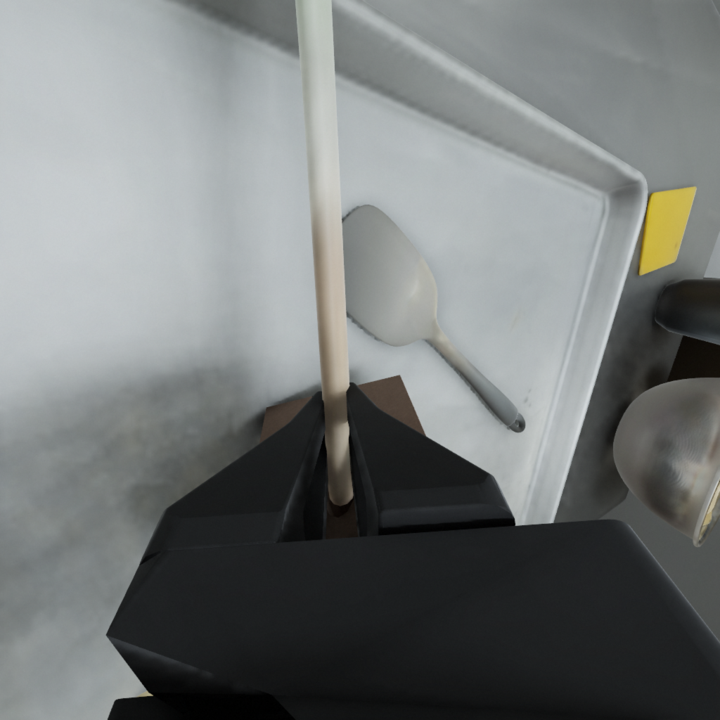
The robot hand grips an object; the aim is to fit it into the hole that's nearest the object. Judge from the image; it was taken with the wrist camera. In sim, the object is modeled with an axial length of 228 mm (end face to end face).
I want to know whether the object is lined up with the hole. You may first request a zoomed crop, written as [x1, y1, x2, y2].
[100, 230, 450, 580]
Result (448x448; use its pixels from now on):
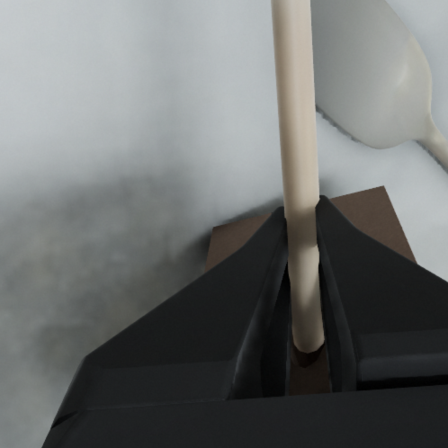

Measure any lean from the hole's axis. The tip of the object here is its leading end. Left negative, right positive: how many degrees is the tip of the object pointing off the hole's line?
-13.2°

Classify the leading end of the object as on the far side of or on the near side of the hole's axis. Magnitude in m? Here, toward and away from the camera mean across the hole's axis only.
near side, 0.0052 m

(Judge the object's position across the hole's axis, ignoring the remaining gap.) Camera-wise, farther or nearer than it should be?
Nearer

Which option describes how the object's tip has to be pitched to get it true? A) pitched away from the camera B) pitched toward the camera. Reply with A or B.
A

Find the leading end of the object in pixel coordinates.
[309, 338]

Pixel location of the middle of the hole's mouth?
[307, 327]

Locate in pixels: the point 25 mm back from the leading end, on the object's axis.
[304, 254]

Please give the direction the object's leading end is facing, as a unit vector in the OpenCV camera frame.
[0.04, 0.97, 0.25]

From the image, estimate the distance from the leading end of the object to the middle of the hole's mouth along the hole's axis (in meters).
0.0010 m

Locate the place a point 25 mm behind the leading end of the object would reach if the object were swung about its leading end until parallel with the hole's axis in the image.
[286, 269]

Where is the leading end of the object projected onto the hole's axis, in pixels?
[306, 324]

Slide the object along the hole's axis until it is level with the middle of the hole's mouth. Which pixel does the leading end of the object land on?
[310, 341]
